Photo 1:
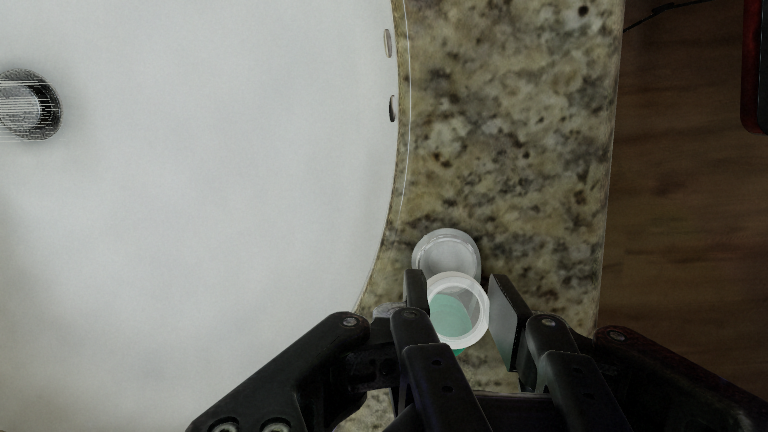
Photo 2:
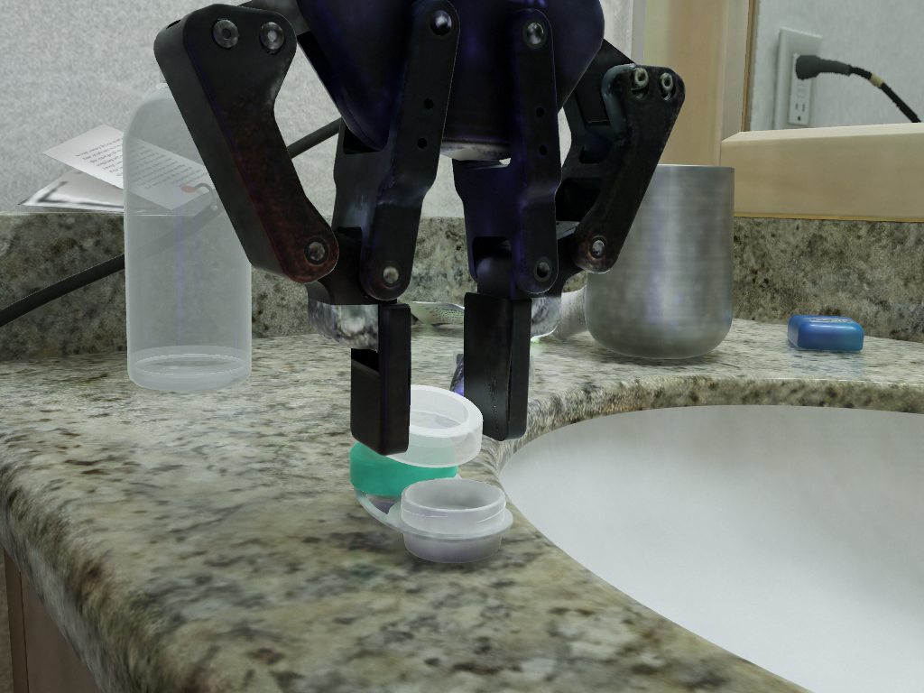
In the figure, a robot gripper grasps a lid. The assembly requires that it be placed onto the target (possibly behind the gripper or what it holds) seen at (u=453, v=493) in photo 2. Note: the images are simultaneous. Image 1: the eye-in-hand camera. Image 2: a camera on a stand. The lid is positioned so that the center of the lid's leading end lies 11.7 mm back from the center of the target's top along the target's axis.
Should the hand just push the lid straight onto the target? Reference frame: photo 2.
No. Swing the lid's back end 8 degrees to the left and 13 degrees further from the camera, pivoting on its leading end. Shift the lid 8 mm to the right and 12 mm nearer to the camera. Then guide it straight on.
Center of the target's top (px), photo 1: x=447, y=266
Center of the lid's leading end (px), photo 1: x=451, y=308
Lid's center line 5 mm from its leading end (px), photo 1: x=453, y=310
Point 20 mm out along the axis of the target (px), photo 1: x=454, y=286
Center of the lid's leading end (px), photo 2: x=423, y=437
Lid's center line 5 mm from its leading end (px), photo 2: x=425, y=421
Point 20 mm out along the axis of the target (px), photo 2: x=454, y=418
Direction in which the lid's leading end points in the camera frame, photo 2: [-0.16, 0.91, 0.38]
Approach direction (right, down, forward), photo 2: [-0.02, 0.99, 0.16]
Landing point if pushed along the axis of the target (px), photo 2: x=422, y=479
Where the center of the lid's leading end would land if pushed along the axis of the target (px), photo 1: x=447, y=295
